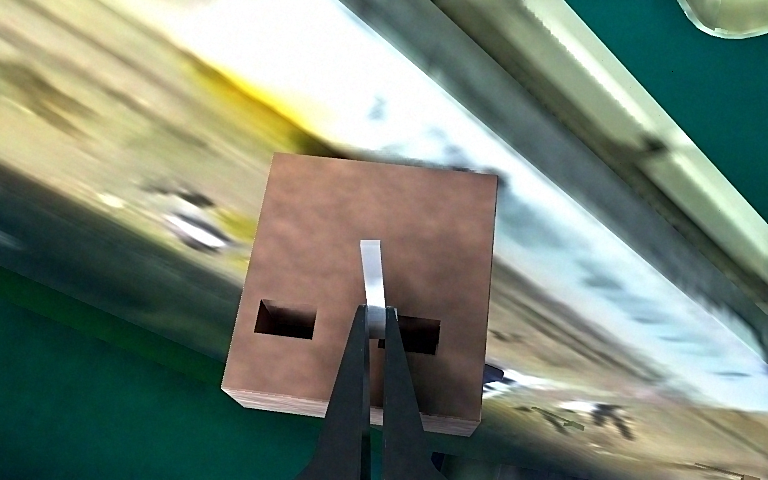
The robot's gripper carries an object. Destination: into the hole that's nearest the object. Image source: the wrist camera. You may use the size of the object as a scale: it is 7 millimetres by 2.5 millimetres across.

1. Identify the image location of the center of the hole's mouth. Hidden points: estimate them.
(409, 333)

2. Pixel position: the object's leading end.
(378, 333)

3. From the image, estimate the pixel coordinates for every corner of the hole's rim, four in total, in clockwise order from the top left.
(382, 313), (440, 320), (437, 355), (377, 347)

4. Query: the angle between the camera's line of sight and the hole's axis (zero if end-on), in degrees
15.4°

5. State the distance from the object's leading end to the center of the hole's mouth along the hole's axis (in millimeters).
3 mm

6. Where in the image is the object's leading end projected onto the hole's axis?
(409, 328)

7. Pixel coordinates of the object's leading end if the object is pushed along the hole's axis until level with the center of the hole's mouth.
(379, 337)

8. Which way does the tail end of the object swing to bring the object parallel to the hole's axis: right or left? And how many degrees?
Right, 1.1°

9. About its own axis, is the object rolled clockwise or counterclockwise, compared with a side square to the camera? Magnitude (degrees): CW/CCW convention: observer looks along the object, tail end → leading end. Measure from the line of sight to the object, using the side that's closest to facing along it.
Clockwise, 6.9°

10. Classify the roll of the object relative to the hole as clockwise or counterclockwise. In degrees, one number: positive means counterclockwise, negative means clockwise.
6.4

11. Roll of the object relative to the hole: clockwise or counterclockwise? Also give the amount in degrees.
Counterclockwise, 6.4°

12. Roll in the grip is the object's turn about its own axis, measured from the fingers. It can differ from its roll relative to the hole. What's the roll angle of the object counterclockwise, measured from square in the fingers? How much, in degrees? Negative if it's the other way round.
-1.0

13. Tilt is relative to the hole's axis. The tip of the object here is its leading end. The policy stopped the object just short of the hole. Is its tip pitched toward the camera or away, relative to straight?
Its tip is pitched toward the camera.

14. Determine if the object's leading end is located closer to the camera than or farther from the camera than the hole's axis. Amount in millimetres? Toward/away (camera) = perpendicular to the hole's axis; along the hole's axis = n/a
Closer, 1 mm

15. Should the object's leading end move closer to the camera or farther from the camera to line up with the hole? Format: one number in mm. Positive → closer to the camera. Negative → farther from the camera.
-1
